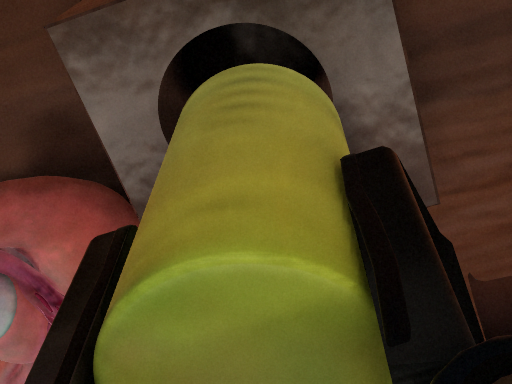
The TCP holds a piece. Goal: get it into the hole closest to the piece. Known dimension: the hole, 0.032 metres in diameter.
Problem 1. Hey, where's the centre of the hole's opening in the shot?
[245, 111]
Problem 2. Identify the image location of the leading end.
[259, 144]
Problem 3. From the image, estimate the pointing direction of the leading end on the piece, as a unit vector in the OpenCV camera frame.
[0.02, -0.47, 0.88]
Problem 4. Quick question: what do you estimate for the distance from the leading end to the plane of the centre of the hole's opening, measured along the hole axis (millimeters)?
4.6 mm
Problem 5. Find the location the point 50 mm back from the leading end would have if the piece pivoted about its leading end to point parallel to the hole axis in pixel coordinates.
[253, 330]
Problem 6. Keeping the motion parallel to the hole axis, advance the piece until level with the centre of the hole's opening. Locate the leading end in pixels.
[259, 134]
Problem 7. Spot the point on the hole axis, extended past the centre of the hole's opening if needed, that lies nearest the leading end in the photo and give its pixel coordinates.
[244, 120]
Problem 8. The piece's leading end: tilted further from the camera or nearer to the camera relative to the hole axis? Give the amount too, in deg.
0 degrees
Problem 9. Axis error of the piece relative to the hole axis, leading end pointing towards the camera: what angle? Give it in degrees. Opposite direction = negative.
0
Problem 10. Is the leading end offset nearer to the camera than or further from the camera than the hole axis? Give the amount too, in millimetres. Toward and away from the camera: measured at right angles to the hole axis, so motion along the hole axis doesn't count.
Further, 4.3 mm
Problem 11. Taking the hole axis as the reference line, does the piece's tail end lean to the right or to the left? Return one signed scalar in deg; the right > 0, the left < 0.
0
